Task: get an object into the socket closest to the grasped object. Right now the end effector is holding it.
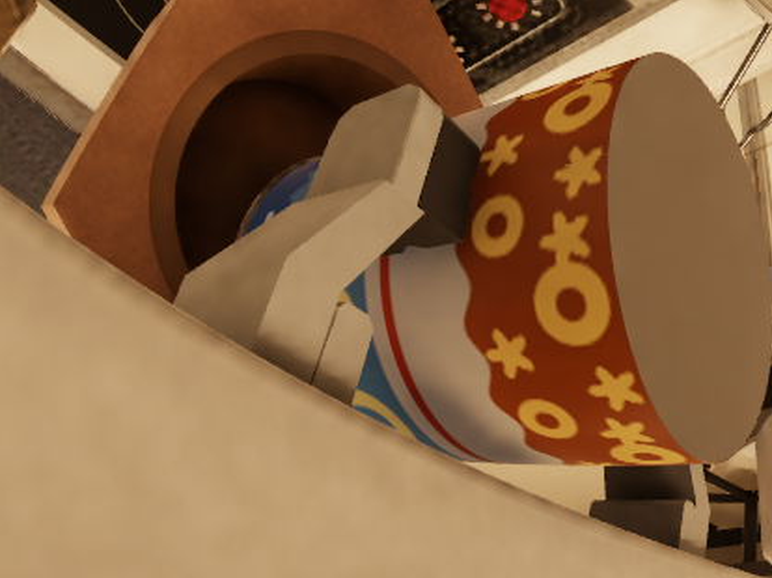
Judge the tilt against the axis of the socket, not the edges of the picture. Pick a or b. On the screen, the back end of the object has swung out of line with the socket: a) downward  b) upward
b
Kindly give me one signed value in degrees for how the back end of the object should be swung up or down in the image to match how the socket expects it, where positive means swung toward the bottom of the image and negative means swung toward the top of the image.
+10°
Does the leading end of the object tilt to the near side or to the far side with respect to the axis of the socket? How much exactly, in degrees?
15 degrees to the near side
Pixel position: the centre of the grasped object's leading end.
(355,304)
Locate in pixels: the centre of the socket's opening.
(325,205)
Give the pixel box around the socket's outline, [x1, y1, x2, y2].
[174, 53, 452, 356]
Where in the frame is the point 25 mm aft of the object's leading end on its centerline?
(441,294)
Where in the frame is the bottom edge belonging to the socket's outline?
(314,358)
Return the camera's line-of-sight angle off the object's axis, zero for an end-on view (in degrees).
42
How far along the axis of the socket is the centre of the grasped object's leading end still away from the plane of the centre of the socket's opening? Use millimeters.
12 mm
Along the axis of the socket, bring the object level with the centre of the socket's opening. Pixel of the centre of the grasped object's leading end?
(331,299)
